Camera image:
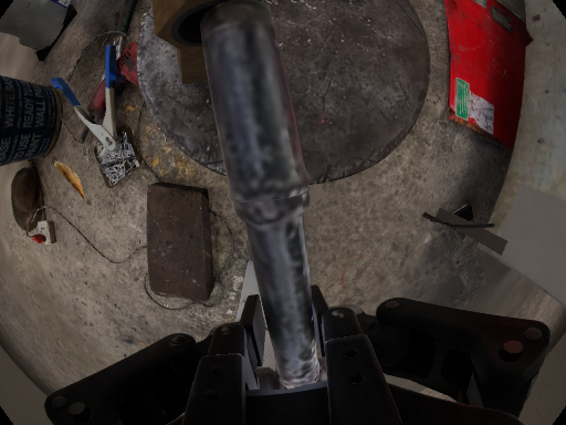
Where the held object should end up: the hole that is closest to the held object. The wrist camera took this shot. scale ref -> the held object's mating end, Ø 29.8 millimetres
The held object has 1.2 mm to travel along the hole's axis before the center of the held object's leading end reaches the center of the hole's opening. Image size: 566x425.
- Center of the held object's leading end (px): [235, 20]
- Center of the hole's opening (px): [214, 25]
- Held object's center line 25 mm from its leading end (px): [245, 69]
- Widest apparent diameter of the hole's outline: 74 px
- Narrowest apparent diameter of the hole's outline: 36 px
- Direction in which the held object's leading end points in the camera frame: [-0.20, -0.95, -0.23]
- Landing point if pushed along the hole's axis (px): [235, 18]
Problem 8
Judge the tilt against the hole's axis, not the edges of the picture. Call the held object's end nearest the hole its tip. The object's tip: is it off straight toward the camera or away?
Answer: Away, by 2°.
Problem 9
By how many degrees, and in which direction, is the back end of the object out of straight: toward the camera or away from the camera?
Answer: 2°, toward the camera
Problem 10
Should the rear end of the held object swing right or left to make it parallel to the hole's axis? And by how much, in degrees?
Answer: 1° right
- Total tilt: 3°
